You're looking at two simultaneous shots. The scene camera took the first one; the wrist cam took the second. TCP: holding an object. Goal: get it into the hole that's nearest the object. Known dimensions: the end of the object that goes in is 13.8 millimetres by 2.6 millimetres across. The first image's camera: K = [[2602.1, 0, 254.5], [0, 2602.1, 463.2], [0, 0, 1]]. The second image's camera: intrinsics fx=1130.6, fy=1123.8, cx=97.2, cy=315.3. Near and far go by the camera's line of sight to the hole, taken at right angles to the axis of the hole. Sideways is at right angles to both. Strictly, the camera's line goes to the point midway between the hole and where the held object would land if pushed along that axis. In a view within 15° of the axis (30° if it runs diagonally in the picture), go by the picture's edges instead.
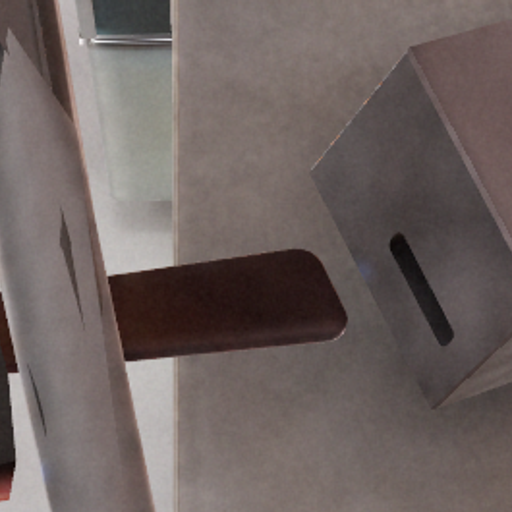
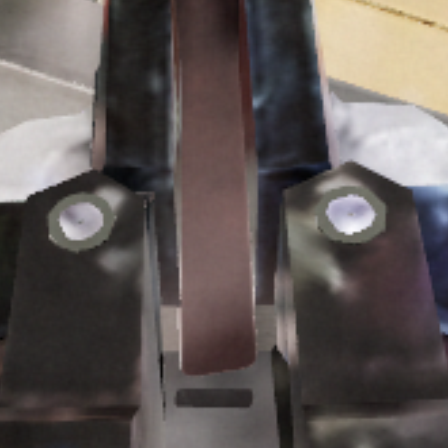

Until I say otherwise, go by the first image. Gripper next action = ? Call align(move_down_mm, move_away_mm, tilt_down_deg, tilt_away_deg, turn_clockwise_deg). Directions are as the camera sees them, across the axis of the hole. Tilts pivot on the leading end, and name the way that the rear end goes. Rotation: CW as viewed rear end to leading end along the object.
align(3.0, -1.6, 10, -6, 16)
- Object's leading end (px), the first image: [333, 291]
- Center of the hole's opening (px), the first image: [421, 289]
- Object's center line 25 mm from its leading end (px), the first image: [140, 315]
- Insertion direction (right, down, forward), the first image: [0.82, -0.29, 0.49]
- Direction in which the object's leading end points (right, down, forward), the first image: [0.91, -0.14, 0.39]
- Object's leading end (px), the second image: [218, 368]
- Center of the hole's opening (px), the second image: [213, 398]
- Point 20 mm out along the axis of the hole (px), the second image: [188, 348]
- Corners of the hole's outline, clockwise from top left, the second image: [176, 388], [253, 389], [251, 408], [173, 406]
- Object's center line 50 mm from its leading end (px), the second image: [211, 198]
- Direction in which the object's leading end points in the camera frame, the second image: [0.11, 0.53, 0.84]
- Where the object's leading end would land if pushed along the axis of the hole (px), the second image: [231, 395]
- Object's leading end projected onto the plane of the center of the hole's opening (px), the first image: [406, 268]
